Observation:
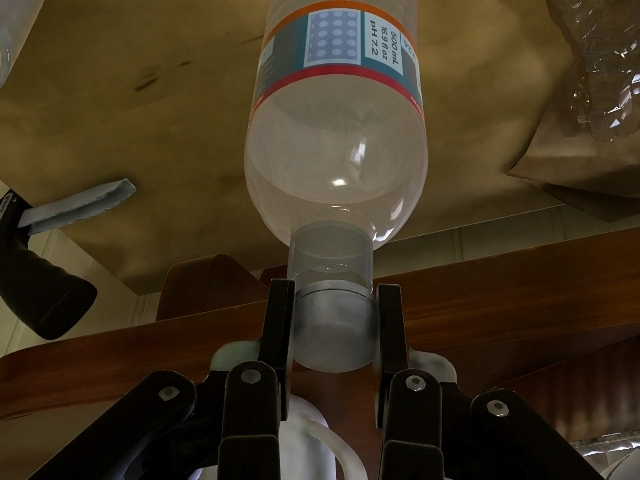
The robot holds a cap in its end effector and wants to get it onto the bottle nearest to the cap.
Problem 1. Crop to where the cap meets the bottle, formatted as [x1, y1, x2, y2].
[250, 210, 420, 380]
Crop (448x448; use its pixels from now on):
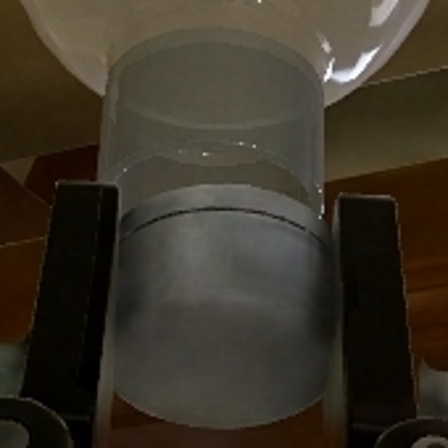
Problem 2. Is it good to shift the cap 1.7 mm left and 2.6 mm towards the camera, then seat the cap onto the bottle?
Not yet. Swing the cap's rear end 6 degrees away from the camera, pivoting on its leading end. Then make that move, and push it straight on.
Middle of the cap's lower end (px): (221, 255)
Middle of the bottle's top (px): (209, 207)
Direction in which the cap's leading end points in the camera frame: [0.03, -0.73, 0.69]
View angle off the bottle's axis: 57 degrees
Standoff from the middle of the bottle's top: 4.7 mm
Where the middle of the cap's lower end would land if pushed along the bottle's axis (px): (223, 220)
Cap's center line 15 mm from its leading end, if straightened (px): (216, 375)
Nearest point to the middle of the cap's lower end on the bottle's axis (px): (207, 242)
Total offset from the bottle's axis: 3.1 mm
